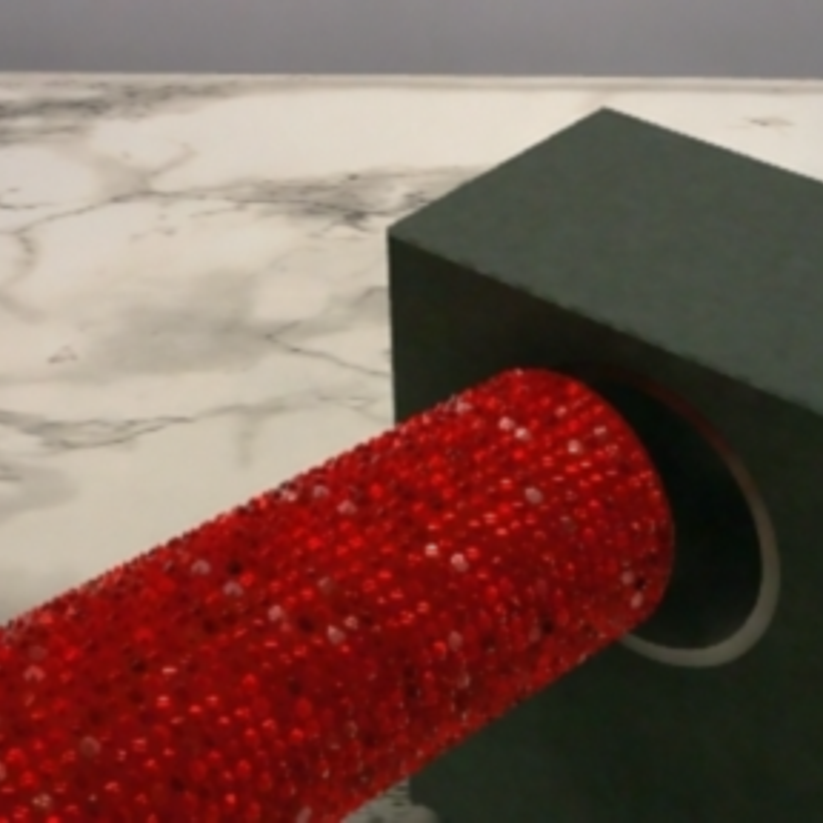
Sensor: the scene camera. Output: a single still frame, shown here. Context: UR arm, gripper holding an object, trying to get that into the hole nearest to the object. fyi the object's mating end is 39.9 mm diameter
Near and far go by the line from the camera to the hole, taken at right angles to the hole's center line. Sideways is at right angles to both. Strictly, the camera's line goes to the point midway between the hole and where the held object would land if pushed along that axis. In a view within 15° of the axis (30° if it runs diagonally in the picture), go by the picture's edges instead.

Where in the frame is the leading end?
(578, 491)

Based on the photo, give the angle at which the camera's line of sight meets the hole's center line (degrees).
49 degrees

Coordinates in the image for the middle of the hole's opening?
(635, 516)

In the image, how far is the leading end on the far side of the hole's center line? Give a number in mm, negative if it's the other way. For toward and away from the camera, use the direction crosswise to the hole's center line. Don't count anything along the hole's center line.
3

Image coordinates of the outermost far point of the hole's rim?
(559, 572)

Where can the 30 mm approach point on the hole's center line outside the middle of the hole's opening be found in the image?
(496, 625)

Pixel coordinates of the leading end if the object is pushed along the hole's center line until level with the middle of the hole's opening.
(592, 481)

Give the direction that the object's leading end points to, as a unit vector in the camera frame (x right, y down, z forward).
[0.71, -0.33, 0.62]

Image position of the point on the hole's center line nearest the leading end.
(621, 527)

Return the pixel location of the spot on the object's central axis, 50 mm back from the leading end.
(298, 653)

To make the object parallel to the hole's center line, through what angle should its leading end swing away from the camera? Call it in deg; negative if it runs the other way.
3

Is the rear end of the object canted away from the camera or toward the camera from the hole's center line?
away

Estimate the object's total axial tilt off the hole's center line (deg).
6 degrees
